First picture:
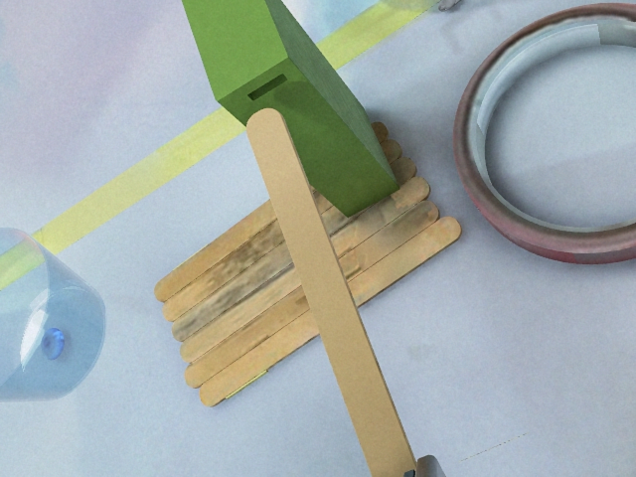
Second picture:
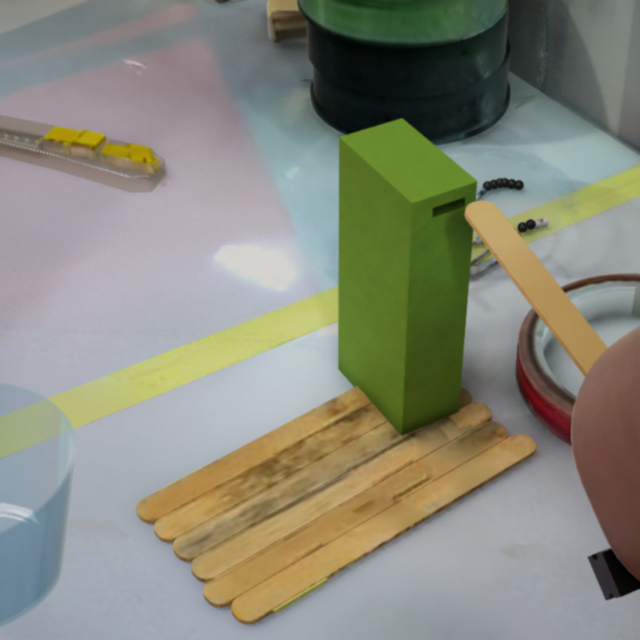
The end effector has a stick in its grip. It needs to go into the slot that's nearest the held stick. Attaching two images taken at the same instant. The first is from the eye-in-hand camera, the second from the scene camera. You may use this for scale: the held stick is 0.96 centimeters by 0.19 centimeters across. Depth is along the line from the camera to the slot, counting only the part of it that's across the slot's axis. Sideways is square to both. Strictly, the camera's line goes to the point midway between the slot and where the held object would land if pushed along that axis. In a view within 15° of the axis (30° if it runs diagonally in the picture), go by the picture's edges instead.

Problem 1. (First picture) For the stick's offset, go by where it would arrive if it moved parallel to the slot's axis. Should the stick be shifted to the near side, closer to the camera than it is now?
No
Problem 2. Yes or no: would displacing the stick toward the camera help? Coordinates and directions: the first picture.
No
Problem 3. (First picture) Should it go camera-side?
No.
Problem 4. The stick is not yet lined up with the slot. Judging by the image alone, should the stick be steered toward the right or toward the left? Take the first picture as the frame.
Toward the right
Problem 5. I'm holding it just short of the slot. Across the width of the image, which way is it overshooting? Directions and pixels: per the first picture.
To the left.
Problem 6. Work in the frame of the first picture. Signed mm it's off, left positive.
4 mm
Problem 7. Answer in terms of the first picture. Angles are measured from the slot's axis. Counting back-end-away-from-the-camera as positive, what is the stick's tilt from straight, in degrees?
11 degrees
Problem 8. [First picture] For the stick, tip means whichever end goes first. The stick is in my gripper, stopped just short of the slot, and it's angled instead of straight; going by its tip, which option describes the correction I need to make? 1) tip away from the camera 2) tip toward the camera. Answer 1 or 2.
1
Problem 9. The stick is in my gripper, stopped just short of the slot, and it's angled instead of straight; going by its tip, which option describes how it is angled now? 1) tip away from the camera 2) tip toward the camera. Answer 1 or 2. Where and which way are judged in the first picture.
2
